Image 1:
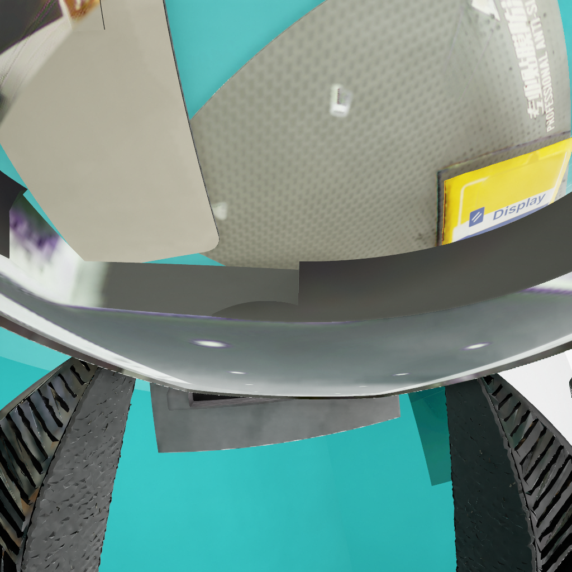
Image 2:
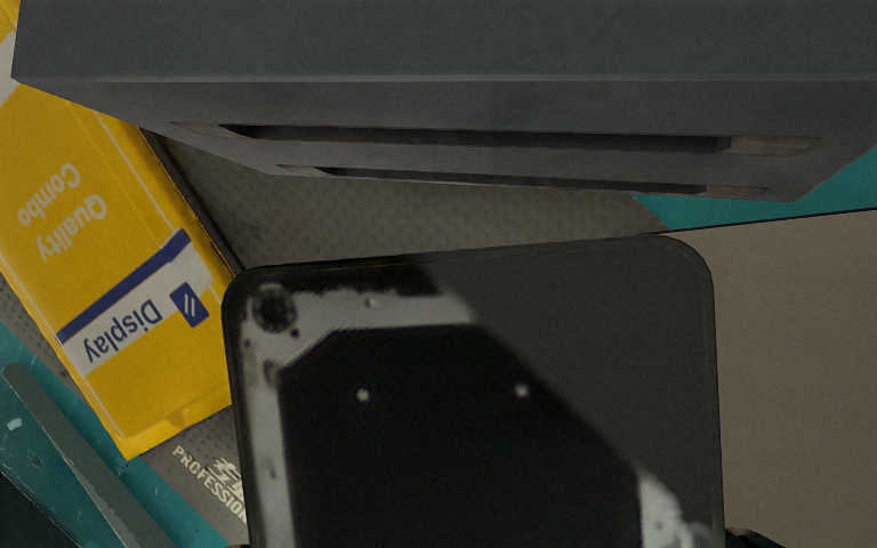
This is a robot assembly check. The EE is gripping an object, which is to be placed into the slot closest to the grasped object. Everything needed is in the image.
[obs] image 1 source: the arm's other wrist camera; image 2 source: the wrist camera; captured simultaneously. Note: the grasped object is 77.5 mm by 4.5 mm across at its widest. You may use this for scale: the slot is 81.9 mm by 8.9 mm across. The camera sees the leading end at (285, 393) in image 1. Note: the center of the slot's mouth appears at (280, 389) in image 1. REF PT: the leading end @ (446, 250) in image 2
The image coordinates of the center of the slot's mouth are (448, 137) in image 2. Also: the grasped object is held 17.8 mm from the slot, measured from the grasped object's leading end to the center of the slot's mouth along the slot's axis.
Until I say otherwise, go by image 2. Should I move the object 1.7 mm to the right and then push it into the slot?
Not yet. That move goes the wrong way. Tilt the object's rear end 11° to the left and 7° toward the viewer, pivoting on its leading end. Turn it 9° anticlockwise, as seen from its rear end. Shift the object 1.7 mm to the left. Then push it straight in.
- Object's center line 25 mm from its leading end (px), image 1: (288, 389)
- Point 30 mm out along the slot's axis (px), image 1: (297, 397)
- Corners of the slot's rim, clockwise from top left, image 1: (187, 387), (361, 368), (363, 386), (189, 407)
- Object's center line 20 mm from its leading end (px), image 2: (457, 374)
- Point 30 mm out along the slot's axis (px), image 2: (427, 326)
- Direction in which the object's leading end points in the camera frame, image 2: [-0.09, -0.99, -0.10]
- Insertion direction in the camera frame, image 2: [0.11, -0.99, 0.02]
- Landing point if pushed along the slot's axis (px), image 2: (459, 138)
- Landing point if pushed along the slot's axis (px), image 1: (276, 389)
